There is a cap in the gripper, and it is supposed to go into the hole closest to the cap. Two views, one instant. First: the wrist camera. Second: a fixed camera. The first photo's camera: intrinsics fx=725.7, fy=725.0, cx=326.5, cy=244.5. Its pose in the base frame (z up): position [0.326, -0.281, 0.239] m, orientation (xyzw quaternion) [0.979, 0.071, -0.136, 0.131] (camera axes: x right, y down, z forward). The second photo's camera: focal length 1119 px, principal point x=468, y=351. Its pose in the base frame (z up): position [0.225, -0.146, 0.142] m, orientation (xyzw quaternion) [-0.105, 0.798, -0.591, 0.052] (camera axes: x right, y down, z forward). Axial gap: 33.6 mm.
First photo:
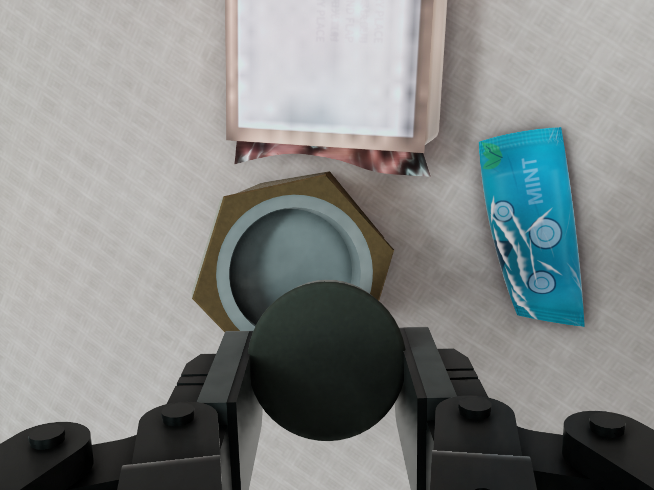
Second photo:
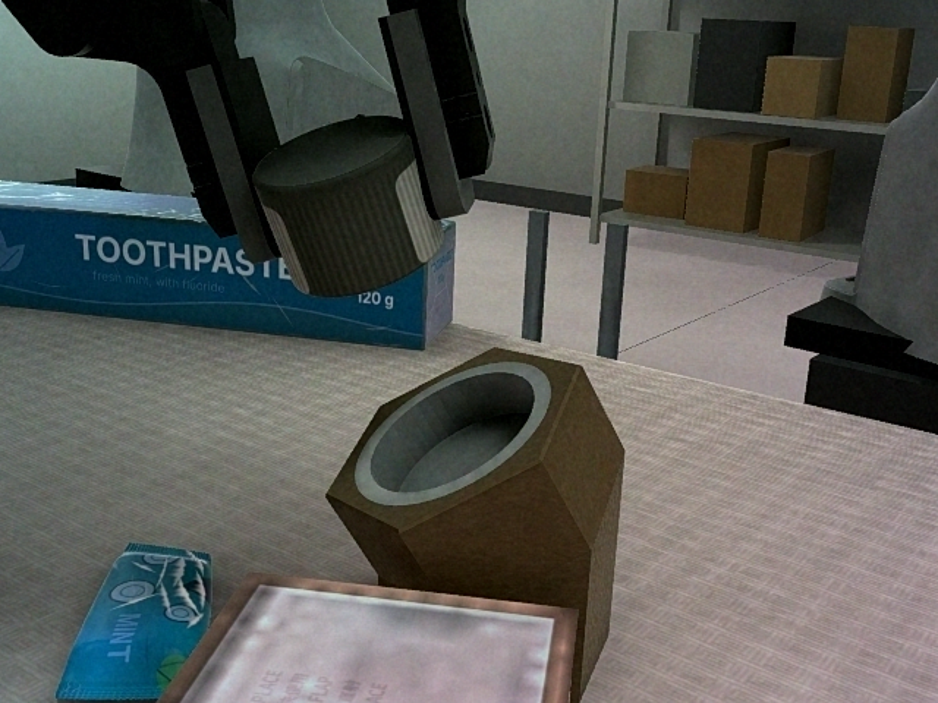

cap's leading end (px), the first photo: x=327, y=348
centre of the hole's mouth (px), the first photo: x=296, y=273
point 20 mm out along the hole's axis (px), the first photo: x=308, y=277
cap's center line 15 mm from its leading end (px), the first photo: x=327, y=356
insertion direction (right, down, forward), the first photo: [-0.19, -0.01, 0.98]
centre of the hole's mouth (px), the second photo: x=451, y=429
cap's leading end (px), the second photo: x=368, y=257
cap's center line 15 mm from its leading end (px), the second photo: x=344, y=187
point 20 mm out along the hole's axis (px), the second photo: x=402, y=347
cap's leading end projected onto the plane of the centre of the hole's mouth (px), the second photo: x=447, y=392
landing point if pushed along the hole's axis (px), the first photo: x=304, y=329
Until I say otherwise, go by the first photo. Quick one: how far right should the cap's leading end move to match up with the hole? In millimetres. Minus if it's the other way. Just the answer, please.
-2.2
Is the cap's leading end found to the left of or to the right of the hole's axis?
right
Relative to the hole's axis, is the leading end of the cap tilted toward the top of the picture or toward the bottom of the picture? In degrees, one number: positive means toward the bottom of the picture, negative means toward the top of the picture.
2
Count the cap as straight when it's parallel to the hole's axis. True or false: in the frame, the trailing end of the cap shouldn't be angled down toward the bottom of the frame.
False
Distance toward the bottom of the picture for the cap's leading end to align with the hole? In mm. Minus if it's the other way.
-14.9
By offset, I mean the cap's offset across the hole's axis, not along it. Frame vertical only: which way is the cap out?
Toward the bottom
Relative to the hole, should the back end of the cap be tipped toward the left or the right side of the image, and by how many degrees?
Toward the right side, 11 degrees
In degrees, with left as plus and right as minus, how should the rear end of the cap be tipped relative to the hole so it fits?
-11°
